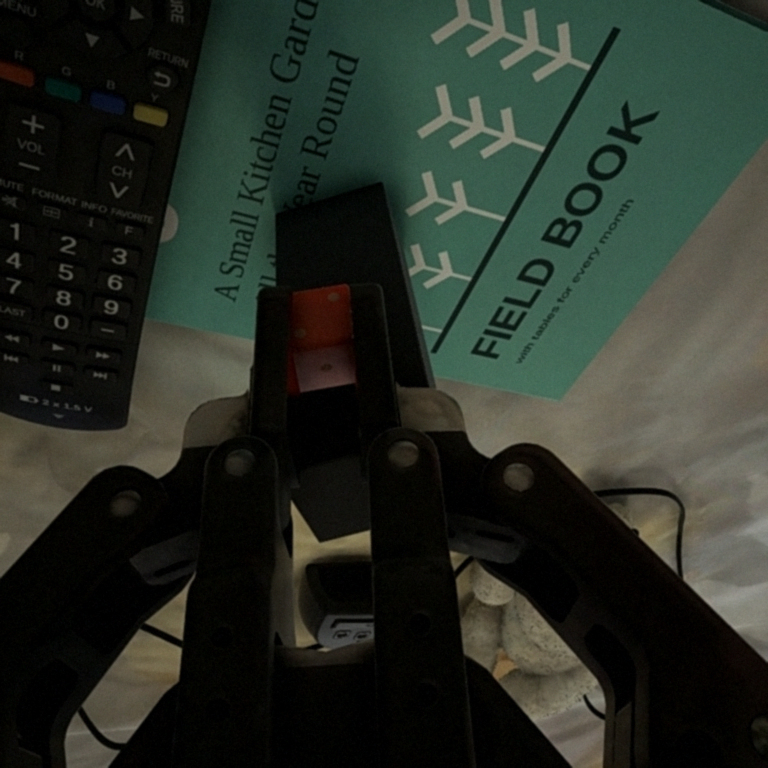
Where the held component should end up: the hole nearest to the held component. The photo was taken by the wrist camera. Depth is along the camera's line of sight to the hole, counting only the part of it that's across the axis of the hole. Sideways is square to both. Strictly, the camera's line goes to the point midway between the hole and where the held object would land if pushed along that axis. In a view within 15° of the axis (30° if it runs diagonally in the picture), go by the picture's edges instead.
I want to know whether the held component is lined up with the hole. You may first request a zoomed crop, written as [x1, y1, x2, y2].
[230, 290, 410, 470]
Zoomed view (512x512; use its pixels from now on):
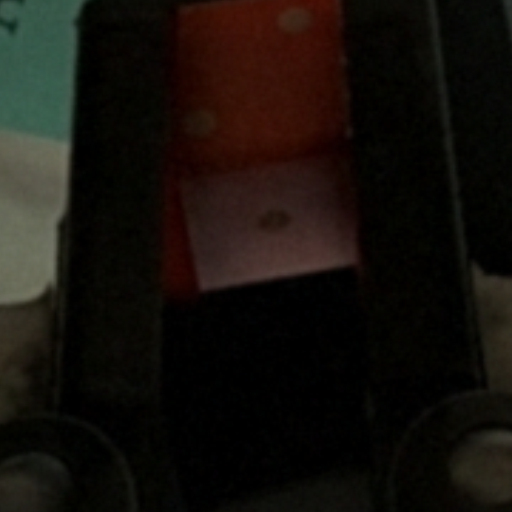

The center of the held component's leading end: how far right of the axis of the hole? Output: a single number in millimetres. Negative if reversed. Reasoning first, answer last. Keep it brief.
Leading end at [266, 204], hole at [311, 289]
Gap along the axis ≈ 10.4 mm
Pushed straight in, it lands at [307, 289]
Its miss has a component of 3.4 px left
Scale that way ≈ 11.96 px/mm
Offset = 3.4 / 11.96 = 0.3 mm
=> -0.3

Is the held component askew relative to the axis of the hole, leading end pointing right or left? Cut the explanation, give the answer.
Left

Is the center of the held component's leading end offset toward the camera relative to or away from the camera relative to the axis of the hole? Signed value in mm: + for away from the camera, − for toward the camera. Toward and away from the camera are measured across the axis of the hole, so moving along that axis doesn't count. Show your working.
Leading end at [266, 204], hole at [311, 289]
Gap along the axis ≈ 10.4 mm
Pushed straight in, it lands at [307, 289]
Its miss has a component of 1.3 px away from the camera
Scale that way ≈ 8.23 px/mm
Offset = 1.3 / 8.23 = 0.2 mm
=> +0.2

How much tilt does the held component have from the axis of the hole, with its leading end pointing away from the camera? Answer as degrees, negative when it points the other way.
+12

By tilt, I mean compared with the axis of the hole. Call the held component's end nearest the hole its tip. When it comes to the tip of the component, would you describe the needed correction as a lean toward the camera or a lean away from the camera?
Toward

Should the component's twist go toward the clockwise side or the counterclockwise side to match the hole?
clockwise

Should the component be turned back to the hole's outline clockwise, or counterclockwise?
clockwise

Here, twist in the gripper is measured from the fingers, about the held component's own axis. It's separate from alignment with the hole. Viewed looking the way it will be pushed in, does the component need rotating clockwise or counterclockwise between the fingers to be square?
clockwise

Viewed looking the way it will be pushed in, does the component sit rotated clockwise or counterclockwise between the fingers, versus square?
counterclockwise
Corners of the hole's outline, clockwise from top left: [202, 241], [406, 183], [430, 341], [208, 402]
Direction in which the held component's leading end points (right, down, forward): [0.01, 0.58, 0.81]
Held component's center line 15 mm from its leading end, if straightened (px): [201, 67]
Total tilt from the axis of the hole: 16°
